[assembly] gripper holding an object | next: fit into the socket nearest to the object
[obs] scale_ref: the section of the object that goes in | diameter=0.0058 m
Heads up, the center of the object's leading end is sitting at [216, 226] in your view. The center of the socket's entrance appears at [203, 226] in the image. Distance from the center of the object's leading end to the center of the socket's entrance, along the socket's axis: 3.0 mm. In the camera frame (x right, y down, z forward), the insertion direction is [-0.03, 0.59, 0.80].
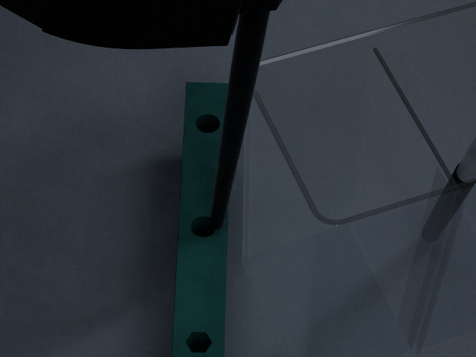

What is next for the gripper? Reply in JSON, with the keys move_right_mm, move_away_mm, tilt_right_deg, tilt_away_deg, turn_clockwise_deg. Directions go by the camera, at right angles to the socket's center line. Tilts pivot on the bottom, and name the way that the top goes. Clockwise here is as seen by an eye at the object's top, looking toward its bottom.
{"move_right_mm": -3.9, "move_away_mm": 1.9, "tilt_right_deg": -5, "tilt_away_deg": 2, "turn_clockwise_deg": 0}
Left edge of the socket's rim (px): [190, 226]
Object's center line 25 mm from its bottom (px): [224, 181]
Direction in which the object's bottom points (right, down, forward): [-0.11, 0.56, 0.82]
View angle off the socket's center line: 34°
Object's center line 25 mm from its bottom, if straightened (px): [217, 179]
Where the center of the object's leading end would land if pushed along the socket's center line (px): [215, 231]
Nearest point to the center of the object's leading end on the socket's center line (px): [203, 221]
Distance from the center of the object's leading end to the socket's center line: 4.4 mm
